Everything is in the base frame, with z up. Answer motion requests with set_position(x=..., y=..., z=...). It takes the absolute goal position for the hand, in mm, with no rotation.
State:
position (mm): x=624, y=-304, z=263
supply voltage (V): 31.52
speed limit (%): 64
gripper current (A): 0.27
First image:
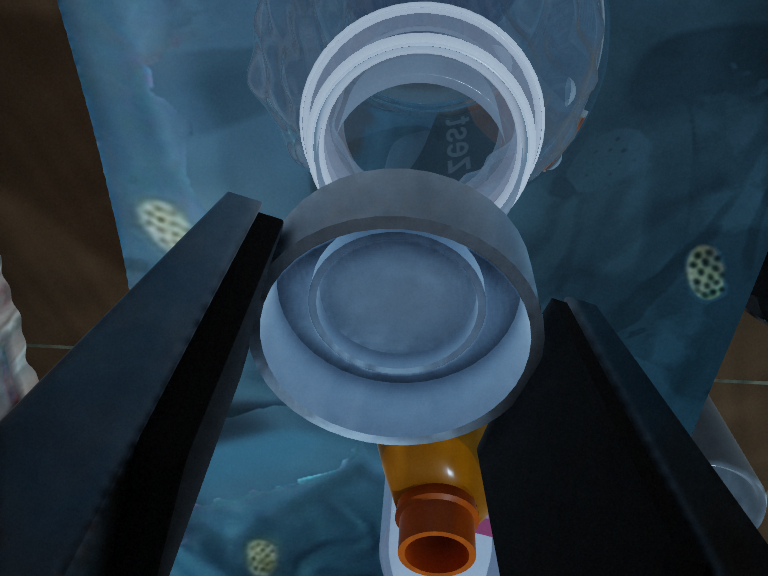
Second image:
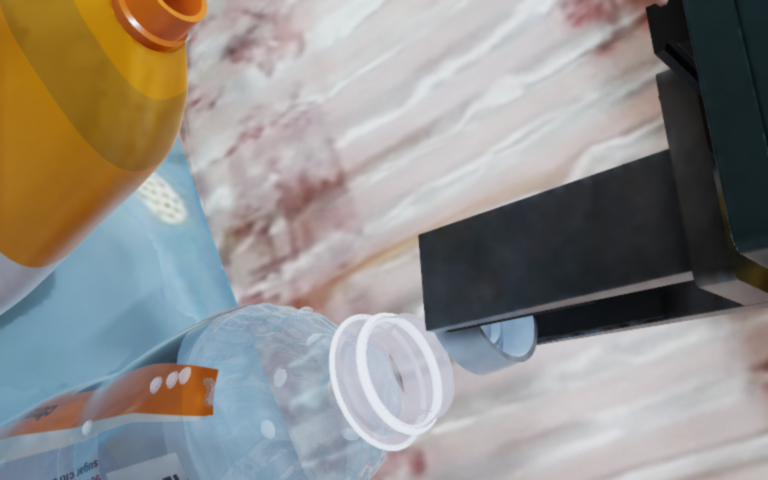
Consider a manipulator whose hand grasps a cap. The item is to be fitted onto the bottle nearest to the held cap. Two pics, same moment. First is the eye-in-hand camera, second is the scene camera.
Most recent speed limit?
64%
